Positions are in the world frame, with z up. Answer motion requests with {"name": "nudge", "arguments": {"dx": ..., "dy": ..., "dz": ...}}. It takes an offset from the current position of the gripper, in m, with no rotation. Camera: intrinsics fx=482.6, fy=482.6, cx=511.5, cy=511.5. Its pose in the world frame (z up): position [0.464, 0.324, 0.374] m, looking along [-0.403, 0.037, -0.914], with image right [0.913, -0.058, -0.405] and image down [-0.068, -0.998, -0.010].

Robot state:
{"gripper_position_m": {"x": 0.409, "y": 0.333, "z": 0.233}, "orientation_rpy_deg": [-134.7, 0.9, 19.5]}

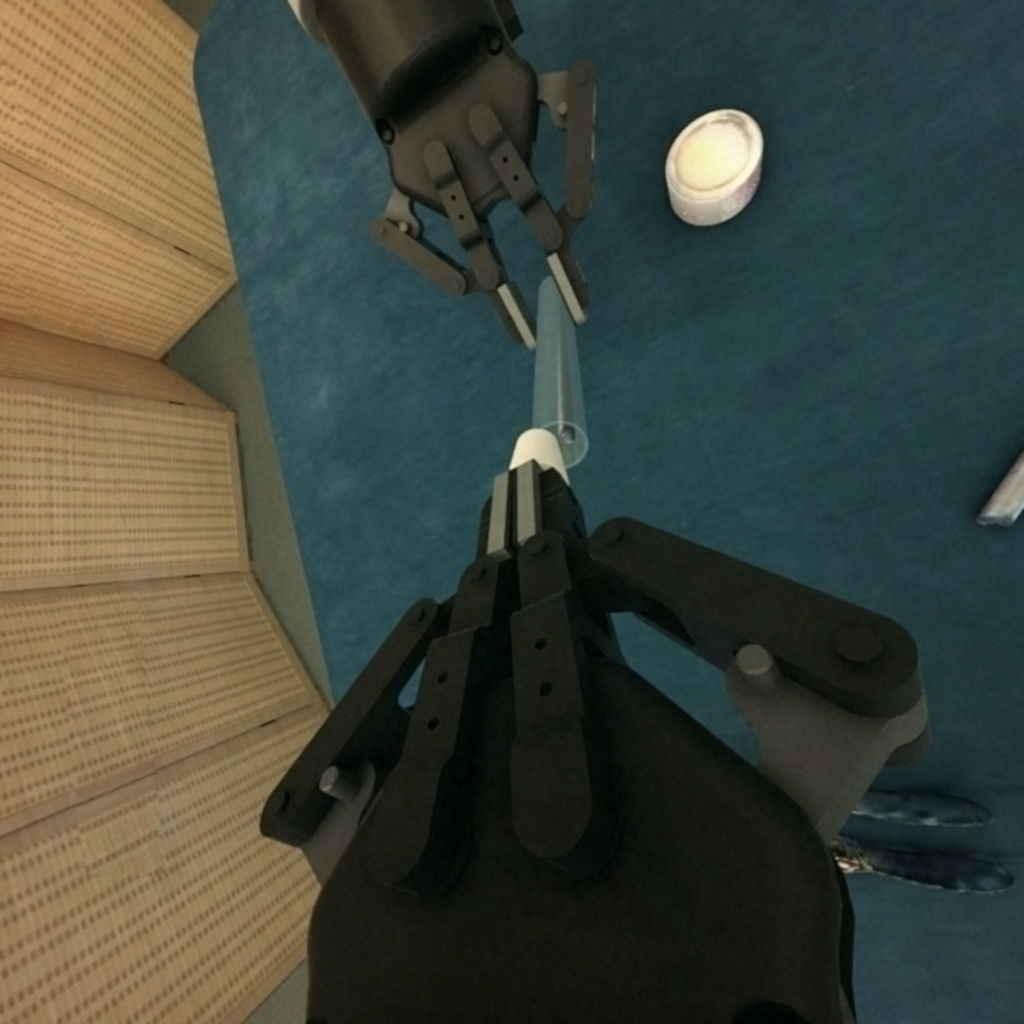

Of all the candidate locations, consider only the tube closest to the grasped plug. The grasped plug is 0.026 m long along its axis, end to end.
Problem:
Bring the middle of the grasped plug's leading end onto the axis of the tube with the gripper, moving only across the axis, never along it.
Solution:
{"name": "nudge", "arguments": {"dx": 0.007, "dy": -0.002, "dz": -0.004}}
